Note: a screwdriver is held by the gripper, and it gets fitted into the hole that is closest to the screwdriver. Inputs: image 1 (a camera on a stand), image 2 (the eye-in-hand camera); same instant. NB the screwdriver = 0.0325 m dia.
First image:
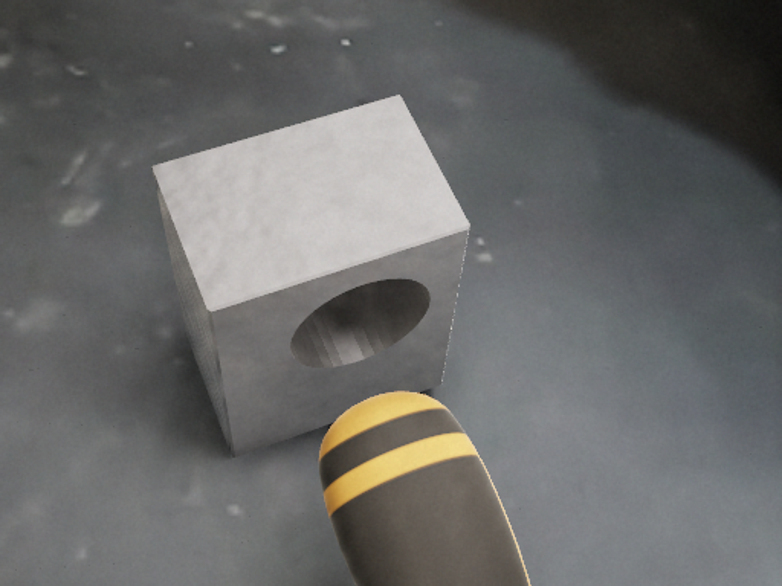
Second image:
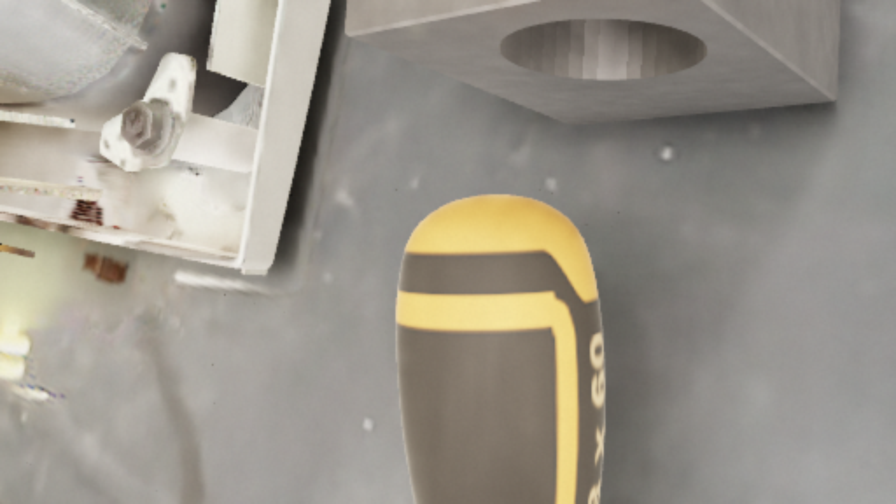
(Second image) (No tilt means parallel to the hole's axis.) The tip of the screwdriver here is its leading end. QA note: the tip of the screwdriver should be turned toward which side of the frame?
Right
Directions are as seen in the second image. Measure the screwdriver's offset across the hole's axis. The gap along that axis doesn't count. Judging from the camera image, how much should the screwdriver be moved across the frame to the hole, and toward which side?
16 mm toward the right
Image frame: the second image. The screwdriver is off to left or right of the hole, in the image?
Left
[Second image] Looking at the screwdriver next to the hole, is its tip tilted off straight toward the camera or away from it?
Its tip is tilted off toward the camera.
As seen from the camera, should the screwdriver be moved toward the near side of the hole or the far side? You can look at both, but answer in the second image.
far
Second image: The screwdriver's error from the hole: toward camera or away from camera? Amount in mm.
Toward camera, 9 mm.
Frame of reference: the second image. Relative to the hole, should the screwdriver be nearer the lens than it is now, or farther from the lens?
Farther
